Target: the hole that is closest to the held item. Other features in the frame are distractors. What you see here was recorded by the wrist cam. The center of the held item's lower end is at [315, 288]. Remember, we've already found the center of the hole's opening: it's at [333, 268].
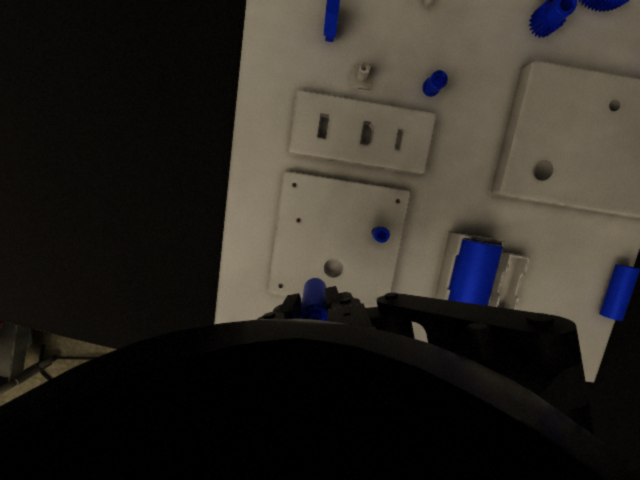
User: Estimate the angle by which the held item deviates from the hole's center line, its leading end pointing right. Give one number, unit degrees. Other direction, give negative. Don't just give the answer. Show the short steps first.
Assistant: Leading end at [315, 288]
30 mm back along its center line: [315, 305]
If it were straight, that would be at [314, 305]
The difference has a component of 0.3 px right
At about 1.68 px/mm, that's 0.3 / 1.68 = 0.2 mm
Its back end leans asin(0.2 / 30) = 0° that way
So: 0
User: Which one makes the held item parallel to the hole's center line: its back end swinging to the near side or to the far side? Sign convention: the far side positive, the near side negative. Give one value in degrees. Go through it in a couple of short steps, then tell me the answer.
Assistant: If it were straight, the held item would be seen about 19° from end-on
It's seen about 19° from end-on
Its back end leans 19 - 19 = 0°
So: 0
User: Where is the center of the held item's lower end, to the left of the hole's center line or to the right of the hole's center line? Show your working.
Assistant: Leading end at [315, 288], hole at [333, 268]
Gap along the axis ≈ 49.2 mm
Pushed straight in, it lands at [315, 270]
Its miss has a component of 18.4 px left
Scale that way ≈ 1.11 px/mm
Offset = 18.4 / 1.11 = 16.6 mm
So: Left
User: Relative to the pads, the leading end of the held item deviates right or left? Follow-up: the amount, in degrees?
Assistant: 0 degrees
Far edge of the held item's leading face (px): [316, 299]
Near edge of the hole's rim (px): [332, 258]
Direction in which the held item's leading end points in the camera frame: [-0.02, -0.14, 0.99]
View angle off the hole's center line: 15 degrees
